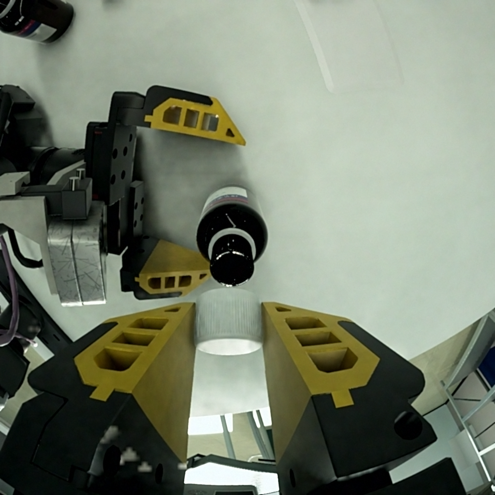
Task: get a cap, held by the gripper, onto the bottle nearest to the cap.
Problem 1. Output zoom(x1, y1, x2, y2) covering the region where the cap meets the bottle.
zoom(140, 200, 320, 380)
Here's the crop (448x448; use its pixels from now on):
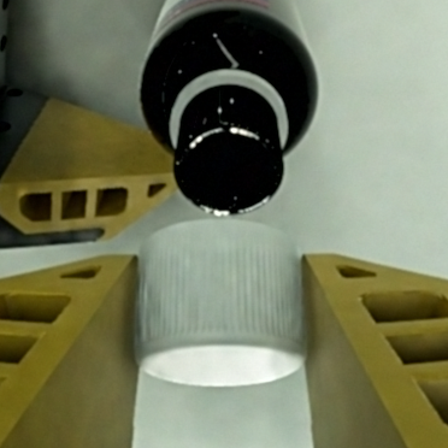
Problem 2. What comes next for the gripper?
Swing the cap's back end 24 degrees toward the camera, pivoting on its leading end. Move the cap 1.6 mm right. Then slide it straight on.
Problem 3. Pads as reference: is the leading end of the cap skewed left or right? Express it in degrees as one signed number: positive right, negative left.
-1
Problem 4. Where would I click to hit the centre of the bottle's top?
[228, 170]
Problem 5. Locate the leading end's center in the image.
[219, 256]
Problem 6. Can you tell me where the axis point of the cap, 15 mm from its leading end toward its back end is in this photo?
[220, 340]
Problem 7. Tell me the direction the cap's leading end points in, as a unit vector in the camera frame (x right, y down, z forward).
[-0.05, -0.78, 0.62]
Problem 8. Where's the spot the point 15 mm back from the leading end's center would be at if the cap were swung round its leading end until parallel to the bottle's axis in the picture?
[218, 320]
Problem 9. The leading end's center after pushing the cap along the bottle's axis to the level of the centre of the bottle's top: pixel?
[220, 170]
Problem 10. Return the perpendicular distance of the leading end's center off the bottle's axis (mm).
1.6 mm
